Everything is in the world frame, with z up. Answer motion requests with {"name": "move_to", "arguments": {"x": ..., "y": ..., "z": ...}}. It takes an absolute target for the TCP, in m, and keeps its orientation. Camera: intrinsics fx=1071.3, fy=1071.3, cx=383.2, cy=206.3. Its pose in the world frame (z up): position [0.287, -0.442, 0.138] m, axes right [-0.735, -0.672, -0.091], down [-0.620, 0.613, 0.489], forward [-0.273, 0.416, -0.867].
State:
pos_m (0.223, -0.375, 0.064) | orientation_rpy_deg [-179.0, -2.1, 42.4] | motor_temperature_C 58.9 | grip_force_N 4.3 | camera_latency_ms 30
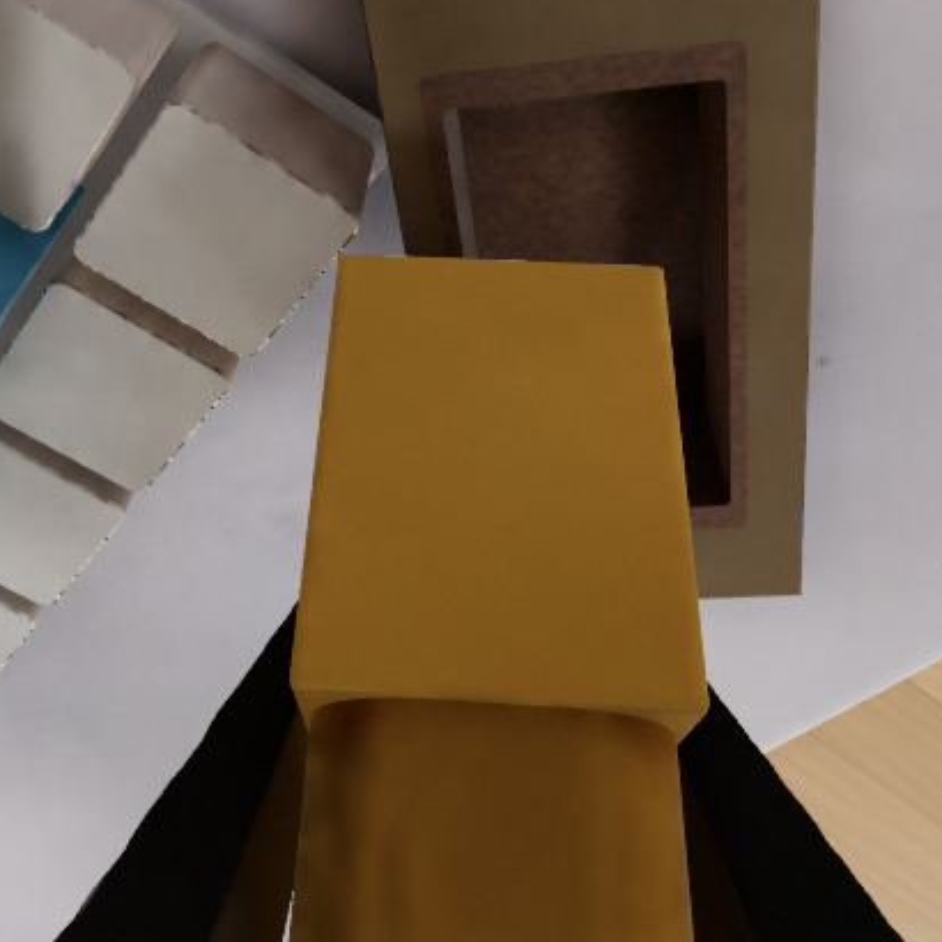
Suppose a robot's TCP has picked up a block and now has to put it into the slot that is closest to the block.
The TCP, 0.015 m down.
{"name": "move_to", "arguments": {"x": 0.223, "y": -0.375, "z": 0.049}}
